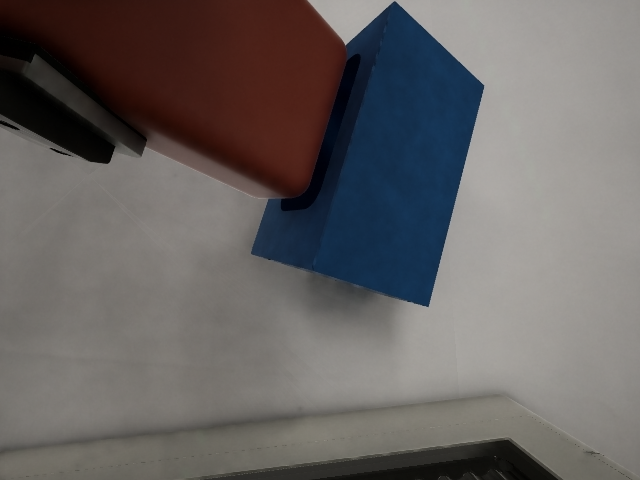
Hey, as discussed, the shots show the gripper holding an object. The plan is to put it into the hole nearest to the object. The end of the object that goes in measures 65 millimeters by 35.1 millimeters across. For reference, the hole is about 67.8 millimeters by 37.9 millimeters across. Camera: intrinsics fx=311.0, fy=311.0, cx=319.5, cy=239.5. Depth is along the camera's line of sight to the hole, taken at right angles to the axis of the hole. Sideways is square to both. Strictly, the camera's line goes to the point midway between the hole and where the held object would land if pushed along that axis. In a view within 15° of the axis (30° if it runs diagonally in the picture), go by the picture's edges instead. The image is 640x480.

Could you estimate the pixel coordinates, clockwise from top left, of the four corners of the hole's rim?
(318, 84), (365, 45), (315, 208), (277, 212)

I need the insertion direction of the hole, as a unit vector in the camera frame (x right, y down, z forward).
[0.82, 0.31, 0.47]

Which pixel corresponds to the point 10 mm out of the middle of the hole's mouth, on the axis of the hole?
(297, 125)

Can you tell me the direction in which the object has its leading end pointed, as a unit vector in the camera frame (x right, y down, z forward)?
[0.68, 0.30, 0.67]

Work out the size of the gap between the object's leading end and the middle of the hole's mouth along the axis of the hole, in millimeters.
6.9

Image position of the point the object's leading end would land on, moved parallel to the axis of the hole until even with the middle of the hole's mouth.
(321, 138)

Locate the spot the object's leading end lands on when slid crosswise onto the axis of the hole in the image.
(303, 128)

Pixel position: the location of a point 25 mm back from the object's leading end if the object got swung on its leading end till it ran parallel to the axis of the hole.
(249, 98)

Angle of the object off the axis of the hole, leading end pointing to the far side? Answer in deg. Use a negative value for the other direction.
12

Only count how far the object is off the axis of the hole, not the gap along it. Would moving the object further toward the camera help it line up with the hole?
No

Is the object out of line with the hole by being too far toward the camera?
Yes

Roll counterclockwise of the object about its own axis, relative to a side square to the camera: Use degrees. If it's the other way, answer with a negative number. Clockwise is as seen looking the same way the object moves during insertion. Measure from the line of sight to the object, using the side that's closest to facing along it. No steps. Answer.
30

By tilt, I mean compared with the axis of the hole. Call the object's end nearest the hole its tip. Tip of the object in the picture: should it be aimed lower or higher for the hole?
higher

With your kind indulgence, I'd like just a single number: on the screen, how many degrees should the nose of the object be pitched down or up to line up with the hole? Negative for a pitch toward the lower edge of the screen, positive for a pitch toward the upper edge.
+6°
